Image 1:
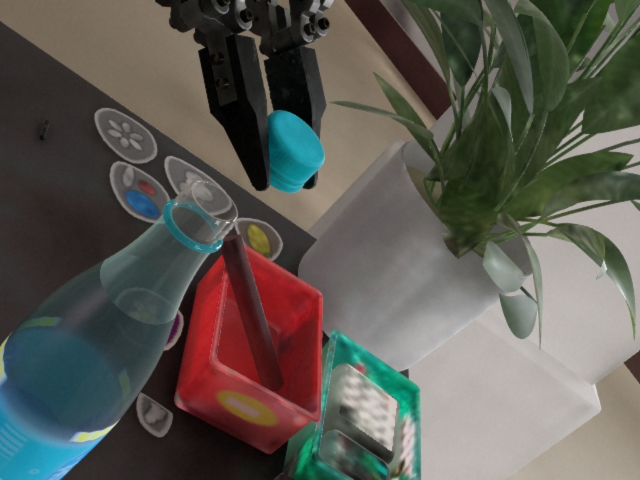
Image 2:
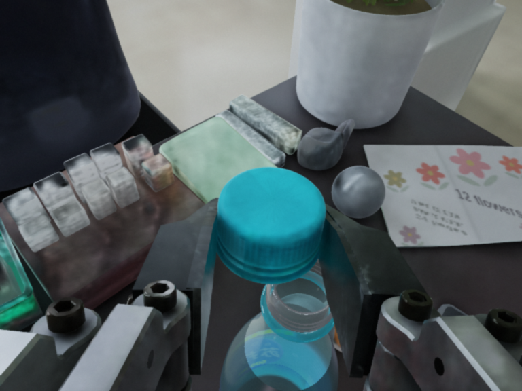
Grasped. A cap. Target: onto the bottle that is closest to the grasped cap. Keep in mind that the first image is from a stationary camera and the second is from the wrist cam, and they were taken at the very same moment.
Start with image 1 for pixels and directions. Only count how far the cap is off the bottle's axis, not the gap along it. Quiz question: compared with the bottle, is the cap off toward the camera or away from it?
Away from it

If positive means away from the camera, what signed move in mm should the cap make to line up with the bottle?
-12 mm

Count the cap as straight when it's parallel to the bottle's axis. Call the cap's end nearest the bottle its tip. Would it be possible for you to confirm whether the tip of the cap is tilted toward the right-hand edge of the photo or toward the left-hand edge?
It is tilted toward the left-hand edge.

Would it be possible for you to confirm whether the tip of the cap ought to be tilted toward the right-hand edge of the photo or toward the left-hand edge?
It ought to be tilted toward the right-hand edge.

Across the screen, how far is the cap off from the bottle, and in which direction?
8 mm to the right

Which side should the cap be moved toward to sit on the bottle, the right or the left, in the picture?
left

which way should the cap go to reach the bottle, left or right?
left

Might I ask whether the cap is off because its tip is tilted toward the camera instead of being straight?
No

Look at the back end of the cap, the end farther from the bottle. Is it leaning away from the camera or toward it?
Toward it

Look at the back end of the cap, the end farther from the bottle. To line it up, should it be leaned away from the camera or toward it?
Away
